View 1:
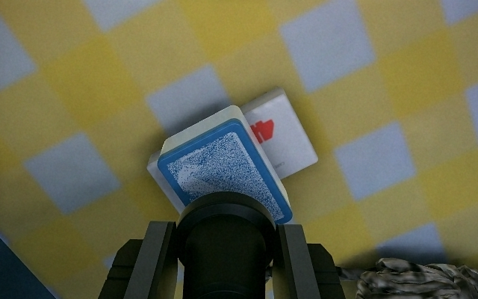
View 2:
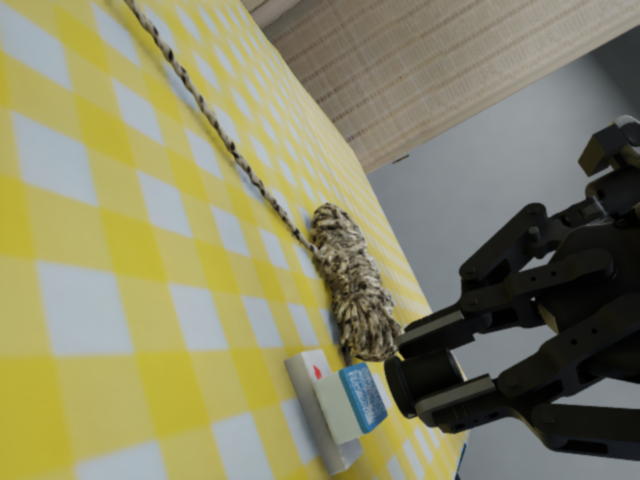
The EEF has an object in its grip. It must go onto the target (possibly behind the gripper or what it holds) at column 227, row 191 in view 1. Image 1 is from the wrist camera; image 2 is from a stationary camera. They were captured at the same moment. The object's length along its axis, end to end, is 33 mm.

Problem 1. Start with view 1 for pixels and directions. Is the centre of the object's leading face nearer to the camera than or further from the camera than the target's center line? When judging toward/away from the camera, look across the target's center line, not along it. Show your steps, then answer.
View 1: leading end at (225,231), target at (227,191)
View 2: leading end at (396,388), target at (367,393)
Let g be the gap along the axis, d the offset away from view 1's camera, and s the offset to the right in view 1
s ≈ -0.6 mm
In view 1 it looks 12.3 mm out along the axis: 0.51 g + 0.86 d = 12.3
In view 2 it looks 14.3 mm out along the axis: 0.96 g + 0.25 d + 0.13 s = 14.3
Solving: g = 13.3 mm, d = 6.4 mm
Answer: further
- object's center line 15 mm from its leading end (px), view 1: (224,264)
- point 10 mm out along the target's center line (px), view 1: (227,208)
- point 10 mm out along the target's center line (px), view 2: (385,385)
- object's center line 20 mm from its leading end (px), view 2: (432,375)
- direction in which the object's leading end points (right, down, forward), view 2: [-0.88, 0.42, 0.23]
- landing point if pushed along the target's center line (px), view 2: (373,398)
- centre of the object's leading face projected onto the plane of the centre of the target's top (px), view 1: (225,208)
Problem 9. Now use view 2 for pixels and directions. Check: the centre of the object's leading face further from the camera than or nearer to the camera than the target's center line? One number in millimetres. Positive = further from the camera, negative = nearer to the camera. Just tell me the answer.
5.5
